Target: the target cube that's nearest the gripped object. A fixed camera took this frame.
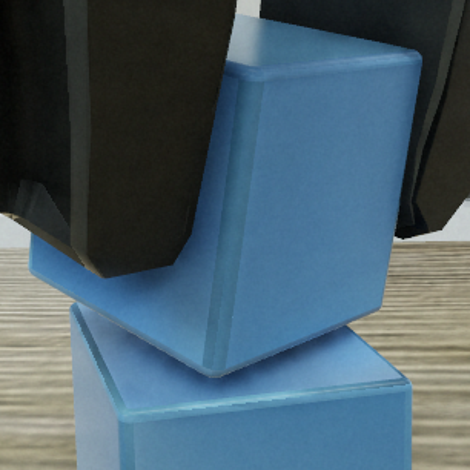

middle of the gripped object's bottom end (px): [201, 293]
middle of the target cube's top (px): [221, 335]
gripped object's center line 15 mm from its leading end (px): [217, 166]
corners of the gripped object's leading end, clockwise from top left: [21, 274], [193, 229], [385, 312], [214, 386]
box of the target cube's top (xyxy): [66, 277, 421, 416]
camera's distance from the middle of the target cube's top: 11.0 cm
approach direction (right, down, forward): [0.05, 0.99, 0.15]
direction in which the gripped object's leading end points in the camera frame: [-0.08, 0.97, 0.23]
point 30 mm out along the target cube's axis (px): [215, 67]
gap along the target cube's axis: 4.1 mm
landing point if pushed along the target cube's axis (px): [202, 328]
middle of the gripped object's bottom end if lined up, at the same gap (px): [220, 299]
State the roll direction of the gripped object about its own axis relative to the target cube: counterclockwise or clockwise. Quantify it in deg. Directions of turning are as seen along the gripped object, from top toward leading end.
32 degrees counterclockwise
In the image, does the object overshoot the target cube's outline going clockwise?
No.
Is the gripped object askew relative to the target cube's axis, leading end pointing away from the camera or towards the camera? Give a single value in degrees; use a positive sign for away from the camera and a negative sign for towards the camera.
3
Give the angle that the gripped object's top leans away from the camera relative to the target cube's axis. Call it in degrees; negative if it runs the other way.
-3
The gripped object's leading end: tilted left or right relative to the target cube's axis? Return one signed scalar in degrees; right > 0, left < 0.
-8
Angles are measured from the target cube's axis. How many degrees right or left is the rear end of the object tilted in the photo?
8° right.
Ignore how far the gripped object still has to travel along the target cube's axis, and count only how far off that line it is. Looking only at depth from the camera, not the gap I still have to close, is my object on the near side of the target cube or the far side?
It's on the far side.
